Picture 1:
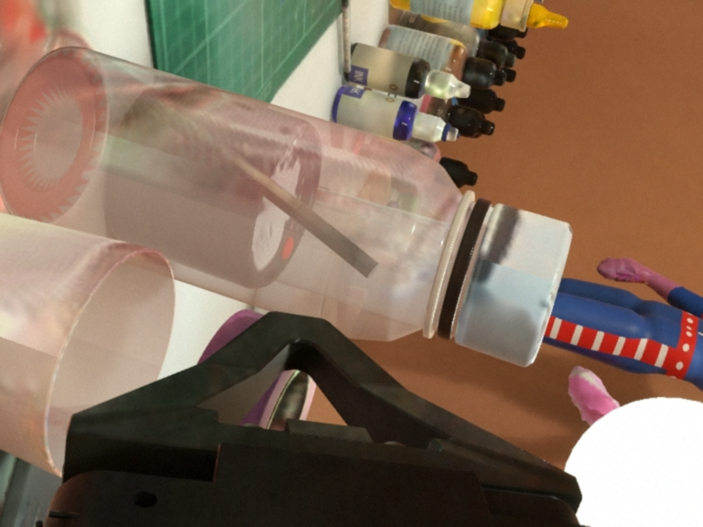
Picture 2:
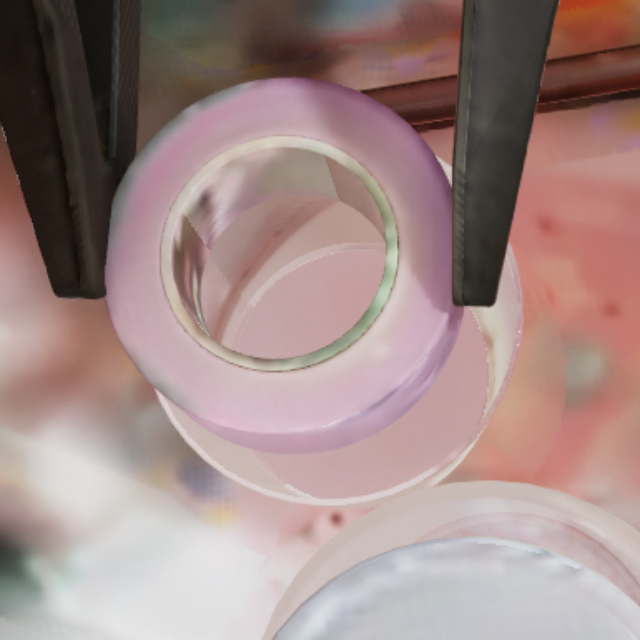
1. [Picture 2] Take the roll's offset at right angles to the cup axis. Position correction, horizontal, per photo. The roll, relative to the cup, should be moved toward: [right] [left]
Right

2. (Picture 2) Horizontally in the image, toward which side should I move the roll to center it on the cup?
The right.

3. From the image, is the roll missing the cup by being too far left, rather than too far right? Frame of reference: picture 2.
Yes

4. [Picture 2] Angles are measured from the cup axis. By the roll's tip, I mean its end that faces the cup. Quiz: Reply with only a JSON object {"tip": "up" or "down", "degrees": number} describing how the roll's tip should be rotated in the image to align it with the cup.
{"tip": "up", "degrees": 1.9}

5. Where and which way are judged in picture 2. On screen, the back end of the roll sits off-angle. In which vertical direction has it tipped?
Up

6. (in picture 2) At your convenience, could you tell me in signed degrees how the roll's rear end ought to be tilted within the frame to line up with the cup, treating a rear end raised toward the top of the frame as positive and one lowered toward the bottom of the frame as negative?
-1.9°

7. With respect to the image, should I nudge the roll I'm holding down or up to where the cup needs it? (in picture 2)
up
